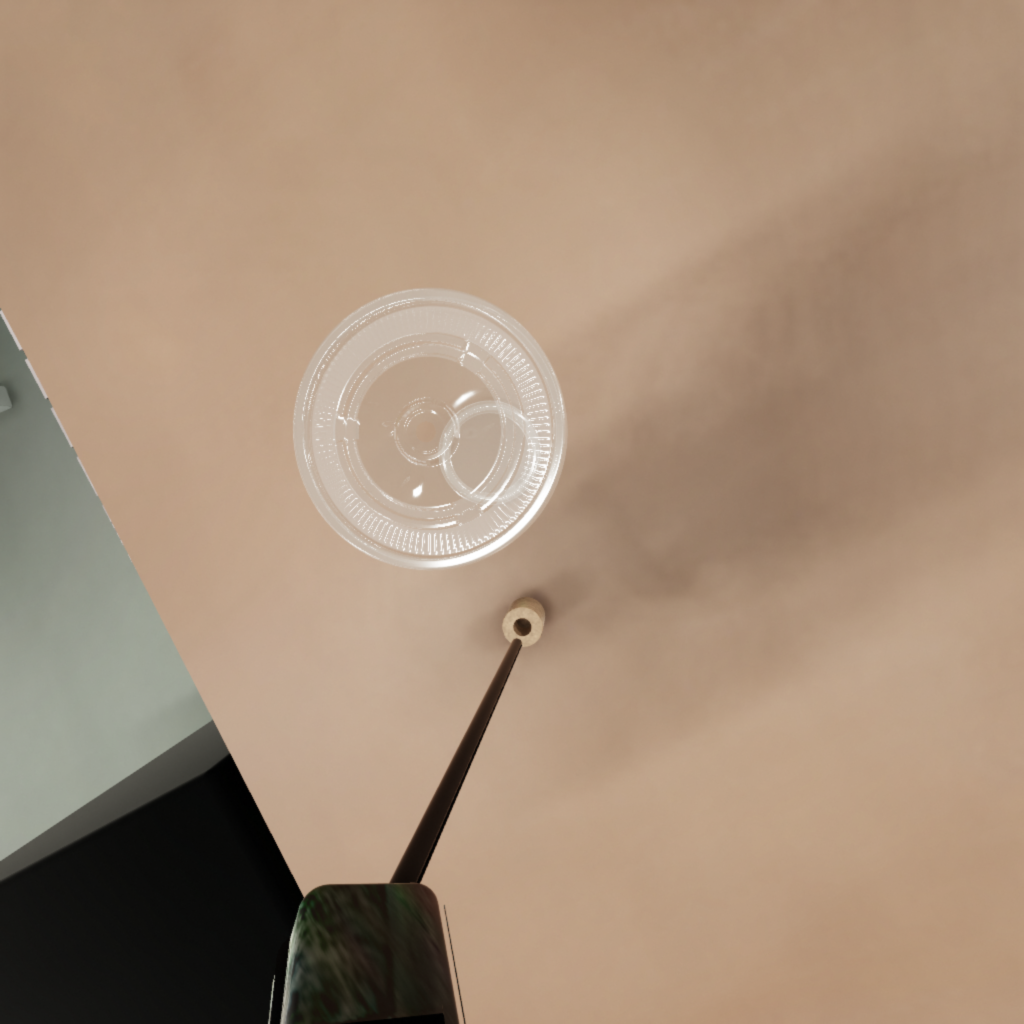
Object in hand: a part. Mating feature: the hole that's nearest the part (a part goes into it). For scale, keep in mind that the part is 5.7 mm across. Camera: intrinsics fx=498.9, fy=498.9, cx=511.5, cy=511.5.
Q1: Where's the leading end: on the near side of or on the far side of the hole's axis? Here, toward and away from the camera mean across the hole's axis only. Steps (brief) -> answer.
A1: Leading end at [516, 643], hole at [522, 627]
Gap along the axis ≈ 35.5 mm
Pushed straight in, it lands at [523, 624]
Its miss has a component of 2.8 px to the near side
Scale that way ≈ 1.63 px/mm
Offset = 2.8 / 1.63 = 1.7 mm
Answer: Near side

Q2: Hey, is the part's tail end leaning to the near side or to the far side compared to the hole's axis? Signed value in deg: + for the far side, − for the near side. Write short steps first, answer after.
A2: Leading end at [516, 643]
50 mm back along its center line: [500, 678]
If it were straight, that would be at [504, 681]
The difference has a component of 1.5 px to the near side
At about 2.24 px/mm, that's 1.5 / 2.24 = 0.7 mm
Its tail end leans asin(0.7 / 50) = 1° that way, so its leading end points to the far side
Answer: -1

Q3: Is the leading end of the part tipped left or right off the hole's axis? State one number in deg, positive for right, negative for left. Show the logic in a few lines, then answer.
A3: Leading end at [516, 643]
50 mm back along its center line: [500, 678]
If it were straight, that would be at [504, 681]
The difference has a component of 4.2 px left
At about 2.34 px/mm, that's 4.2 / 2.34 = 1.8 mm
Its tail end leans asin(1.8 / 50) = 2° that way, so its leading end points right
Answer: 2
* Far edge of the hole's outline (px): [519, 635]
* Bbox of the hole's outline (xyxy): [513, 618, 531, 636]
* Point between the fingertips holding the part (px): [344, 938]
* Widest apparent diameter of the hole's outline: 19 px
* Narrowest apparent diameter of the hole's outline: 18 px
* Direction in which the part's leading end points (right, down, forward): [0.15, -0.04, 0.99]
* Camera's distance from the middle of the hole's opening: 30.7 cm
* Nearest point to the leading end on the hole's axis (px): [515, 646]
